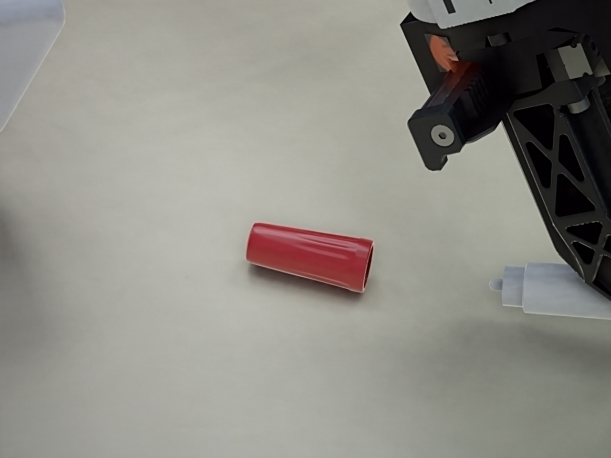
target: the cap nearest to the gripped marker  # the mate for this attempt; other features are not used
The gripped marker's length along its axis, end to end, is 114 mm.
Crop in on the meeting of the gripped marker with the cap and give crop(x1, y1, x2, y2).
crop(280, 128, 610, 458)
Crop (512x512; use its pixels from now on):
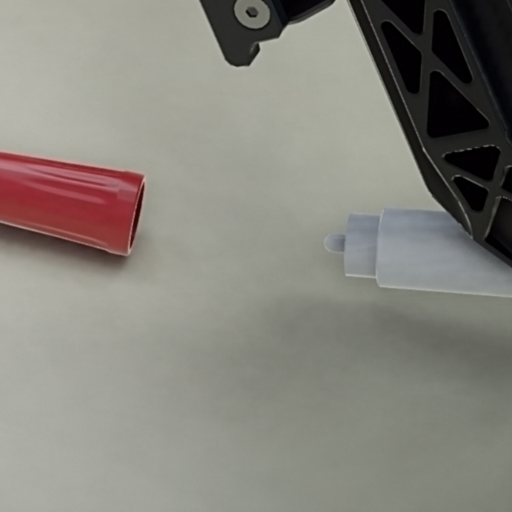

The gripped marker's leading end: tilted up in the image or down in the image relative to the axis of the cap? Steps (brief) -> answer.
Leading end at (324, 242)
20 mm back along its center line: (433, 250)
If it were straight, that would be at (432, 265)
The difference has a component of 14.3 px up in the image
At about 5.5 px/mm, that's 14.3 / 5.5 = 2.6 mm
Its back end leans asin(2.6 / 20) = 7° that way, so its leading end points down in the image
Answer: Down

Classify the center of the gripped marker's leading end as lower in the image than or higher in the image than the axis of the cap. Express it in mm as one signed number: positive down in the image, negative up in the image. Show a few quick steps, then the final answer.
Leading end at (324, 242), cap at (136, 215)
Gap along the axis ≈ 34.8 mm
Pushed straight in, it lands at (138, 203)
Its miss has a component of 12.3 px up in the image
Scale that way ≈ 5.43 px/mm
Offset = 12.3 / 5.43 = 2.3 mm
Answer: -2.3

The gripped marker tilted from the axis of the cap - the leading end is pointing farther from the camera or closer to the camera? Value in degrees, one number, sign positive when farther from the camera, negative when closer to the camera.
6
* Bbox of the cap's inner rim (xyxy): [129, 181, 144, 249]
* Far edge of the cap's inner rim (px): (139, 215)
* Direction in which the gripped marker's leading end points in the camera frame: [-0.97, -0.07, 0.22]
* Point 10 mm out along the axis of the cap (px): (190, 226)
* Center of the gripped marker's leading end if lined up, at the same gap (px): (322, 254)
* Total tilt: 10°
